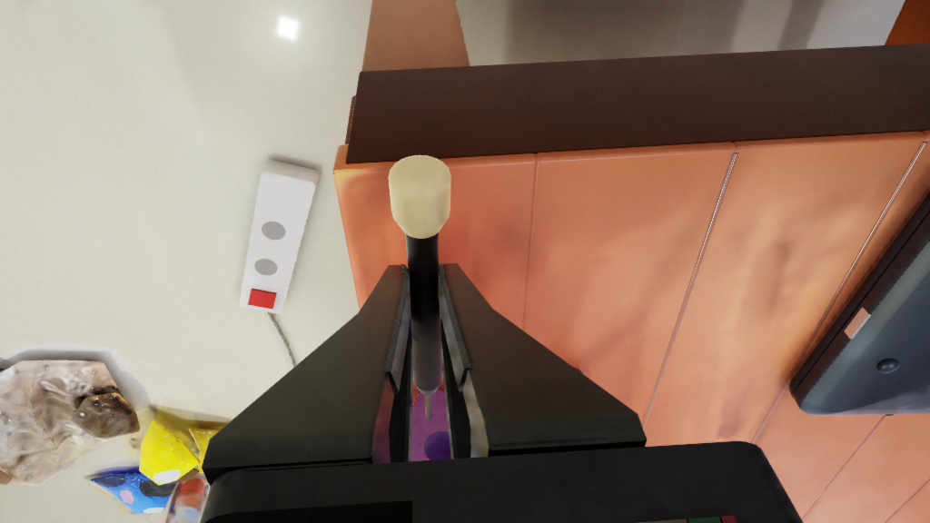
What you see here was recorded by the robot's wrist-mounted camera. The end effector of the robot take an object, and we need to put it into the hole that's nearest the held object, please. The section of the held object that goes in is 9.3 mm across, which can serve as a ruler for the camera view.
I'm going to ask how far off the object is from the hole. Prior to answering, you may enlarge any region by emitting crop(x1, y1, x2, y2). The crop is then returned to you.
crop(370, 340, 530, 500)
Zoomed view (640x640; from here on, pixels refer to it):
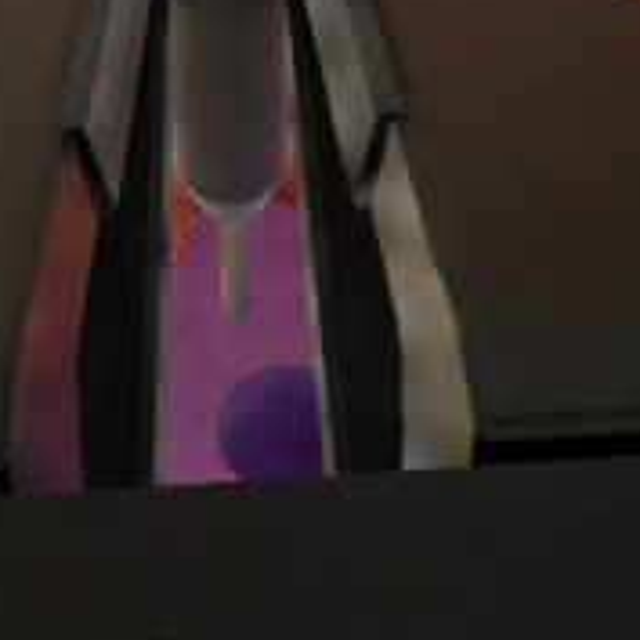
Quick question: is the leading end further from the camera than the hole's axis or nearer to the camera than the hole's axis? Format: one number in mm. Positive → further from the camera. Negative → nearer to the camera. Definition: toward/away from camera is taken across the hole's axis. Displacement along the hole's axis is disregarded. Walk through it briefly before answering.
Leading end at (238, 321), hole at (286, 427)
Gap along the axis ≈ 14.1 mm
Pushed straight in, it lands at (240, 409)
Its miss has a component of 19.4 px further from the camera
Scale that way ≈ 9.75 px/mm
Offset = 19.4 / 9.75 = 2.0 mm
So: 2.0
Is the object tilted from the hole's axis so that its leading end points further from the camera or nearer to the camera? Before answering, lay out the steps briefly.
If it were straight, the object would be seen about 34° from end-on
It's seen about 26° from end-on
Its tail end leans 34 - 26 = 8° nearer to the camera, so its leading end points further from the camera
So: Further
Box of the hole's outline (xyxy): [214, 364, 358, 493]
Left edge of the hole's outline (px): (214, 430)
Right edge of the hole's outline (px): (359, 424)
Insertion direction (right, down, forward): [-0.02, 0.76, 0.65]
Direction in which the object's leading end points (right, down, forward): [-0.03, 0.66, 0.75]
